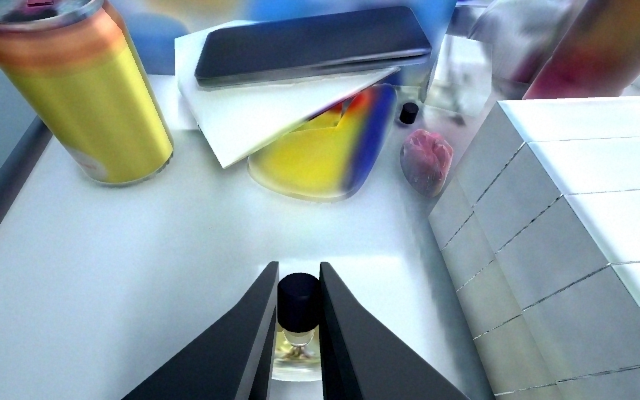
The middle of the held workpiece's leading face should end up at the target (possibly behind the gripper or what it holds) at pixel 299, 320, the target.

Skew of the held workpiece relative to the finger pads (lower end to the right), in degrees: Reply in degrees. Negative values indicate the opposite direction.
0
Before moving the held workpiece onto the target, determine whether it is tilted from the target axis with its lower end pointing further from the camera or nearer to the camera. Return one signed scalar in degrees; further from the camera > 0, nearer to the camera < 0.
-33
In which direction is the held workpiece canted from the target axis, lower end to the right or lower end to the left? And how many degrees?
left, 1 degree
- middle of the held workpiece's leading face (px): [299, 317]
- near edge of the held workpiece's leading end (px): [299, 334]
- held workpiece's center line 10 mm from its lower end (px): [299, 293]
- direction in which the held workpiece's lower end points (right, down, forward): [-0.05, 0.93, 0.36]
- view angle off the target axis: 16 degrees
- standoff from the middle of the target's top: 5.1 mm
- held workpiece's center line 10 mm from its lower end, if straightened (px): [299, 308]
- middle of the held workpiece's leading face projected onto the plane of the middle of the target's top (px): [299, 322]
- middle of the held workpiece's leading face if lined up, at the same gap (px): [299, 315]
